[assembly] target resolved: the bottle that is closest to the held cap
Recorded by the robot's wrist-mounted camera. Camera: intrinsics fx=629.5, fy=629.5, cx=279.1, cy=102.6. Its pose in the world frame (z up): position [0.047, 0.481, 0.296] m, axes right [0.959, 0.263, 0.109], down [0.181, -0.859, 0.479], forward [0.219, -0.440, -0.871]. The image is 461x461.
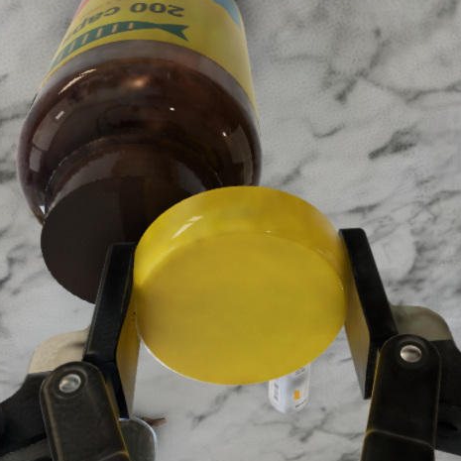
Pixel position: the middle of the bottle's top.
(132, 248)
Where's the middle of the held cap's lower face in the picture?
(240, 272)
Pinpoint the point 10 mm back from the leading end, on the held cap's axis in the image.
(241, 300)
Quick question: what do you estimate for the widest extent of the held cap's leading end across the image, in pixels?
213
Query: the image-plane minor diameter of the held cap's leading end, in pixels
160
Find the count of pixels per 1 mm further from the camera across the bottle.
2.8
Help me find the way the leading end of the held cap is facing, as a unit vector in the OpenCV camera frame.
[-0.10, -0.47, 0.88]
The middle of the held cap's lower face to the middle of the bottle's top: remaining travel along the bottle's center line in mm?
12.5 mm
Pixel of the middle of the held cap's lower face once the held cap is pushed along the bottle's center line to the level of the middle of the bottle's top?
(237, 240)
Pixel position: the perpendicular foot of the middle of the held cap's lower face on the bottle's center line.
(127, 280)
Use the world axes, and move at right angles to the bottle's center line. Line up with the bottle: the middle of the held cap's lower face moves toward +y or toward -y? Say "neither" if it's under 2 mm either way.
-y
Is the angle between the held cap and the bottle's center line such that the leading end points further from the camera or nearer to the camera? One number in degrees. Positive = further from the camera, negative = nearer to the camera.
0
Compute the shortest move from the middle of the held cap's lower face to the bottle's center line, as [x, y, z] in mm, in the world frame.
[-28.4, -7.7, 0.0]
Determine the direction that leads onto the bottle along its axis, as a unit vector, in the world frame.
[0.00, 0.00, -1.00]
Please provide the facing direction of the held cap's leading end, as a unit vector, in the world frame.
[0.01, -0.01, -1.00]
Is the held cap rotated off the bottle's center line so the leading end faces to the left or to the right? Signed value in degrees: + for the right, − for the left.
1
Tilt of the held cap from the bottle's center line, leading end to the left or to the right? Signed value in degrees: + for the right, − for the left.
1
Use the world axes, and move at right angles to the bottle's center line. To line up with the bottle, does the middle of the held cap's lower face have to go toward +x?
No
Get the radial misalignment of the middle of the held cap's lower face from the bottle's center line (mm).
29.4
